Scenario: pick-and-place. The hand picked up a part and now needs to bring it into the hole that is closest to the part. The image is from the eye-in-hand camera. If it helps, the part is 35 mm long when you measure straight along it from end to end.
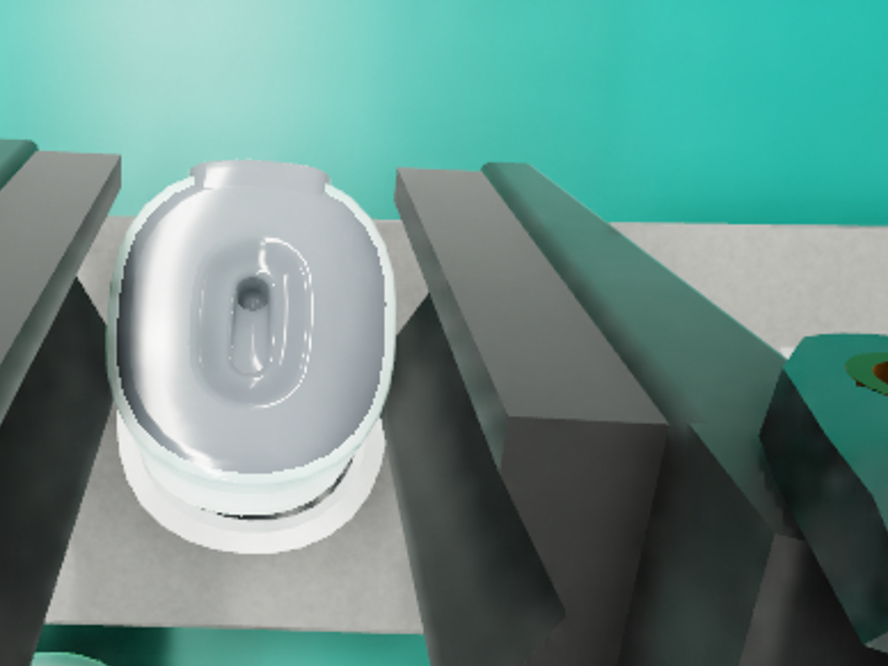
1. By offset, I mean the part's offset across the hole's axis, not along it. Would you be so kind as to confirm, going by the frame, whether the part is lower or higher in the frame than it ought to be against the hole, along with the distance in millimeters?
Higher, 2 mm
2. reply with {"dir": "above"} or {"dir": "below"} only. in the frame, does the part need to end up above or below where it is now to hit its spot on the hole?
{"dir": "below"}
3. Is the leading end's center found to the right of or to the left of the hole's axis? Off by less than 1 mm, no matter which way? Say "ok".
ok
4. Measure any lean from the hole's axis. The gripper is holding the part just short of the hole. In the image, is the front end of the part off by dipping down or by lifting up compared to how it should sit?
down
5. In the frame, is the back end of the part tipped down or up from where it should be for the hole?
up
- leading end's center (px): (247, 388)
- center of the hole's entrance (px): (252, 405)
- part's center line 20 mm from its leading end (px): (249, 355)
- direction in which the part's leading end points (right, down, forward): [0.00, 0.15, 0.99]
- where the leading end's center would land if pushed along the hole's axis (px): (248, 388)
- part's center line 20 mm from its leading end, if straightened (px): (241, 389)
